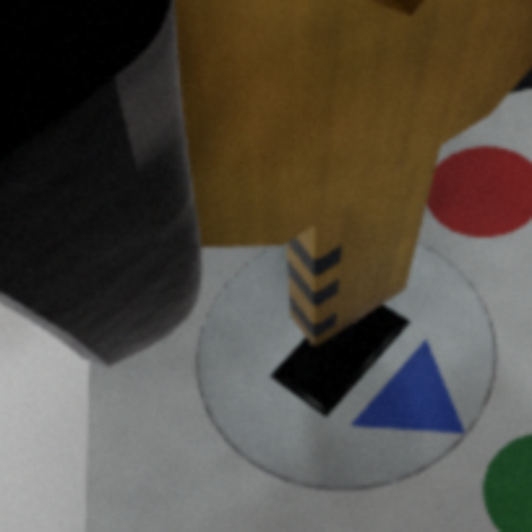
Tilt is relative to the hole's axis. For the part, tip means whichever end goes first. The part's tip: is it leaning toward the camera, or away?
away

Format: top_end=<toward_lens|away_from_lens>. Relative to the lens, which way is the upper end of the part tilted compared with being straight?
top_end=toward_lens

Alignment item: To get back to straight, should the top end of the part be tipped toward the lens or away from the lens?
The top end should be tipped 5° away from the lens.

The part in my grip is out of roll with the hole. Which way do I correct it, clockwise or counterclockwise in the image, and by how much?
Counterclockwise, by 16°.

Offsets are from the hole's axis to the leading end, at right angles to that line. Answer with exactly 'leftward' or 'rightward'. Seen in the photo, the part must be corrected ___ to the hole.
leftward

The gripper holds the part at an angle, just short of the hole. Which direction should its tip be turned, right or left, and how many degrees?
Right, 3 degrees
